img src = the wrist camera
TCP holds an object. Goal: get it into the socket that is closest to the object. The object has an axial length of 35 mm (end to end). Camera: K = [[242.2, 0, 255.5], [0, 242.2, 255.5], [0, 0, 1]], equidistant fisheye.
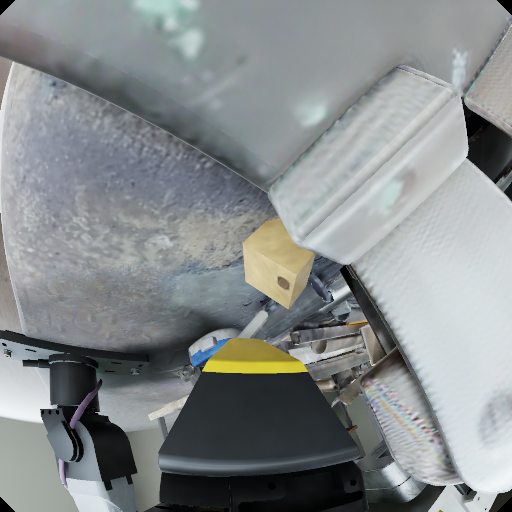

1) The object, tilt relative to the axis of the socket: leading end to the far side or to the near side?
far side

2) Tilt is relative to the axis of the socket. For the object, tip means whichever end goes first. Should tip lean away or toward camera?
toward

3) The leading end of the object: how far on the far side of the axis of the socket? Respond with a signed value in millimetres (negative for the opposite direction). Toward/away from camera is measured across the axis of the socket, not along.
-5.1

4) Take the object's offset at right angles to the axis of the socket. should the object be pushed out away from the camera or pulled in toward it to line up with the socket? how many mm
pushed out away from the camera, 5.1 mm

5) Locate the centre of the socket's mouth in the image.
[283, 283]

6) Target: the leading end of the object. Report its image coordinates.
[265, 313]

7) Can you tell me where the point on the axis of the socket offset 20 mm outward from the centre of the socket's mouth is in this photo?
[263, 306]

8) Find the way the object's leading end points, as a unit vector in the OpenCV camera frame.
[0.53, -0.46, 0.71]

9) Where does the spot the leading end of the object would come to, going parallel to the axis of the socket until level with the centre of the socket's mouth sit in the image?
[289, 283]

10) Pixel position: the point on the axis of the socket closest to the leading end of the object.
[258, 312]
